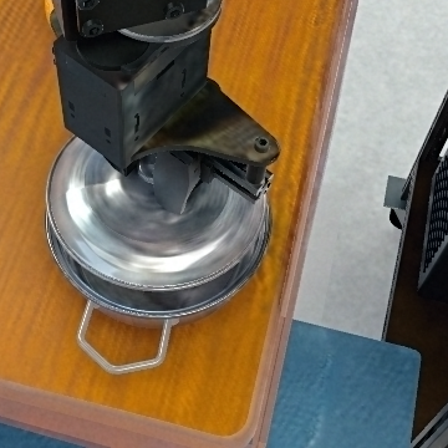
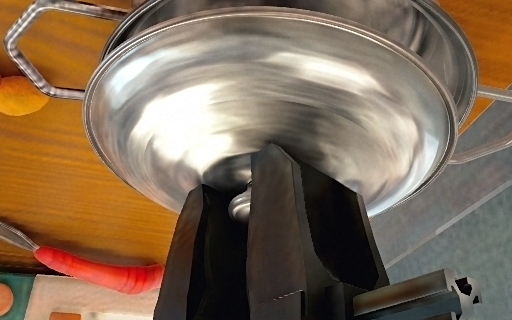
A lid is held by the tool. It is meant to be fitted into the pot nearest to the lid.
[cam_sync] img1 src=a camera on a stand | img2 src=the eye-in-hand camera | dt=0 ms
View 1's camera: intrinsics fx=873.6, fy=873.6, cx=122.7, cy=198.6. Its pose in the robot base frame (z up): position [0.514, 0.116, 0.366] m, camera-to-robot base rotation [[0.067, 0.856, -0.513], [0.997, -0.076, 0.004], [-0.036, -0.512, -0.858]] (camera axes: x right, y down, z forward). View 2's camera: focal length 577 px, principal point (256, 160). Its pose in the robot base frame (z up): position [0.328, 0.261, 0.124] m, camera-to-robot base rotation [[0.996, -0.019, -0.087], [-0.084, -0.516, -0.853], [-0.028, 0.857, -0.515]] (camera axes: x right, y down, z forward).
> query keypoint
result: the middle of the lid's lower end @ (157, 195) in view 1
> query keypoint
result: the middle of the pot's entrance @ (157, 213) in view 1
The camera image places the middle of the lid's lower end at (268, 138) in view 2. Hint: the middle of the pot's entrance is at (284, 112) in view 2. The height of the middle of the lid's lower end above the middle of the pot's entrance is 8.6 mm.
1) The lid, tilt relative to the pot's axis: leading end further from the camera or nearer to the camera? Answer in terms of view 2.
further
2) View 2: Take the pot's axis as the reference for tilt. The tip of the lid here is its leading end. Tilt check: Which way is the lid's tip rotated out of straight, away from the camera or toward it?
The tip is rotated 2° away from the camera.
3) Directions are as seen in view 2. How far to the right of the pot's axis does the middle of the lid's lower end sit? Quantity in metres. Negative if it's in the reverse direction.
-0.0041
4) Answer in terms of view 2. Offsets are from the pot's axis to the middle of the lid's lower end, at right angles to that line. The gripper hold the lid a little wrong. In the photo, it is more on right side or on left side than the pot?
Left side
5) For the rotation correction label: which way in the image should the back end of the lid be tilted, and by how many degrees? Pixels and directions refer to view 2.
Right, 2°
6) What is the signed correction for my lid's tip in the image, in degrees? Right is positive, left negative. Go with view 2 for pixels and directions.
-2°
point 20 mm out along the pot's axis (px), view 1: (157, 189)
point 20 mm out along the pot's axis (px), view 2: (284, 176)
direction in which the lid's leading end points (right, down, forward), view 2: [0.07, -0.84, 0.54]
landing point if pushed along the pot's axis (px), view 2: (269, 111)
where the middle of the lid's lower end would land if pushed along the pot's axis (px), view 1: (157, 205)
